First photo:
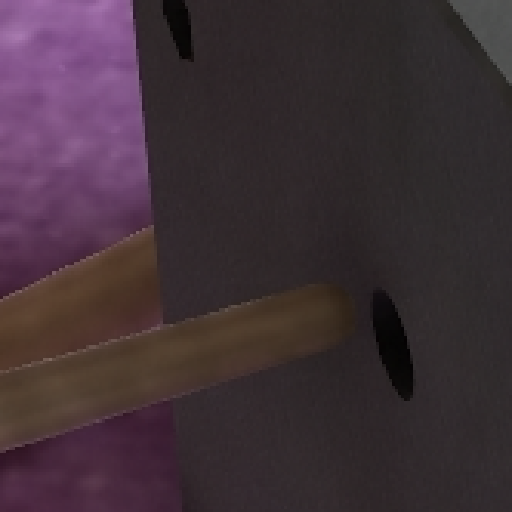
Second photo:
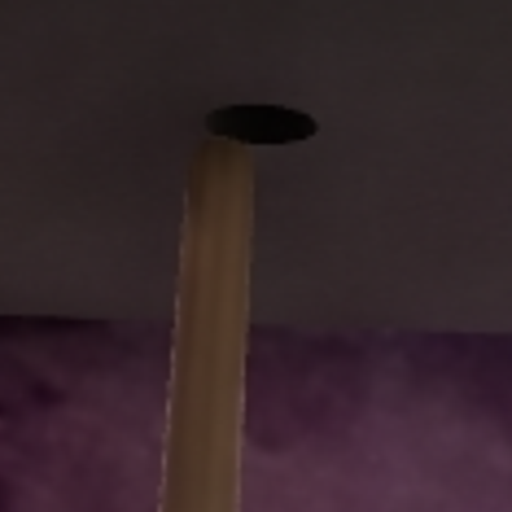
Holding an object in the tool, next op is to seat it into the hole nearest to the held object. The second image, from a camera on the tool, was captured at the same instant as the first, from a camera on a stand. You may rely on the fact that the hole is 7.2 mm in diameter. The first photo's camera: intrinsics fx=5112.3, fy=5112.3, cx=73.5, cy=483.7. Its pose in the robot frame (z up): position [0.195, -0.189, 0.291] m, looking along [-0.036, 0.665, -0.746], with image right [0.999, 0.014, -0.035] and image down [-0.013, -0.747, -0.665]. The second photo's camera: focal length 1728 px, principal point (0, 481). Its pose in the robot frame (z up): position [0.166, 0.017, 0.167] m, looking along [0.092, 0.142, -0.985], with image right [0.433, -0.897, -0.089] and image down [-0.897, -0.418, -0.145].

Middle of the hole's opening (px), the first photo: (392, 344)
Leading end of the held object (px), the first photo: (351, 307)
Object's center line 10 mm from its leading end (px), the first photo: (199, 352)
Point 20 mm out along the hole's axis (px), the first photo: (86, 430)
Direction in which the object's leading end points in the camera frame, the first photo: [0.94, -0.28, 0.20]
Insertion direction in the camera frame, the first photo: [0.94, -0.27, 0.19]
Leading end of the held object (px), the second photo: (222, 141)
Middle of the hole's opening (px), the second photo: (259, 125)
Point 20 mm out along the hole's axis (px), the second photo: (233, 437)
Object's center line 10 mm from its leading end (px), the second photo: (212, 298)
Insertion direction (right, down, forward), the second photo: [0.10, -0.99, 0.14]
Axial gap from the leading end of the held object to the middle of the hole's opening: 2 mm
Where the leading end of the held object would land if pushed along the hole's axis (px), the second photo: (225, 112)
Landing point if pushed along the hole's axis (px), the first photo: (379, 299)
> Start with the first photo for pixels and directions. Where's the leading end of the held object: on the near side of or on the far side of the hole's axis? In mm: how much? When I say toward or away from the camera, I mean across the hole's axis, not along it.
0 mm
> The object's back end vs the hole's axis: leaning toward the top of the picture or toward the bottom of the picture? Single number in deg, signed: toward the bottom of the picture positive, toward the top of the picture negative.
1
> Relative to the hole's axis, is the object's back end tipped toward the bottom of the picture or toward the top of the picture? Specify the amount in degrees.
1 deg down
